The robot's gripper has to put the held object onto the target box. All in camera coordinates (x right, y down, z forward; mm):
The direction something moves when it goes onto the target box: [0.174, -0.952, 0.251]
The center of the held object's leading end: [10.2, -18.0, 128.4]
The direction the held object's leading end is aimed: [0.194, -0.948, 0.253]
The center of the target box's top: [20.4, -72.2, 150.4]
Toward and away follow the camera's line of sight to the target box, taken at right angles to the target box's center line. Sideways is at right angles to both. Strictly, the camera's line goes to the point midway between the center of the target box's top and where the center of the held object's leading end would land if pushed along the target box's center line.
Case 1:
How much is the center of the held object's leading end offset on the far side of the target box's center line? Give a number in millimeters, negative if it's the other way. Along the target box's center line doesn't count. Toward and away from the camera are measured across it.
-7.5
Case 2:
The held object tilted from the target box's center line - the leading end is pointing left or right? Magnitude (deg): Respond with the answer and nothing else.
1 degree right
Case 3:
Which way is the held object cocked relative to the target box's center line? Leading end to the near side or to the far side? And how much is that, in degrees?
0 degrees
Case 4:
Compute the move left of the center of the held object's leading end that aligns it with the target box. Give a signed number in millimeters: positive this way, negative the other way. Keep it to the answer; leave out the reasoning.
0.1
